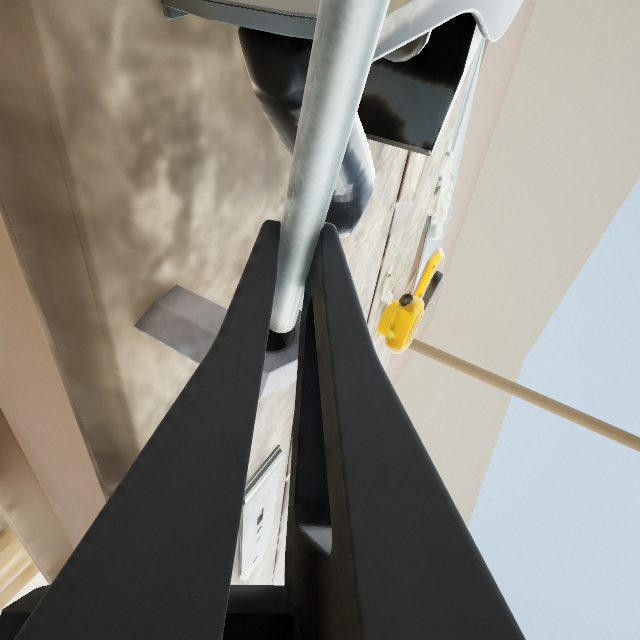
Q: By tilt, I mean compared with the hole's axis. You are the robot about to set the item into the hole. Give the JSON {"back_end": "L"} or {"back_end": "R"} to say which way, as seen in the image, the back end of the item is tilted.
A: {"back_end": "L"}
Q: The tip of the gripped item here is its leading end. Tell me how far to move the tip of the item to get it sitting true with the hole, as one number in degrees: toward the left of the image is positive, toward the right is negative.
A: 2°
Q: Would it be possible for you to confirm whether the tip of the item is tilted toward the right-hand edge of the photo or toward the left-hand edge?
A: It is tilted toward the right-hand edge.
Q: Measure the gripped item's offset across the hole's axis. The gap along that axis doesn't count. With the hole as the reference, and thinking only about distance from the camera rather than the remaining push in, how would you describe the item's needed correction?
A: Closer to the camera
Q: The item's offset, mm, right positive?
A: 1.8 mm
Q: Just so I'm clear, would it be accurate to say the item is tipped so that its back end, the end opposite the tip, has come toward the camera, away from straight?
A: No
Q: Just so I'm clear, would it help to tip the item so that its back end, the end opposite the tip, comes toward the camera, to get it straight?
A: Yes
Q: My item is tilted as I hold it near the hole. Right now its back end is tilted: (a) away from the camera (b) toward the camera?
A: a
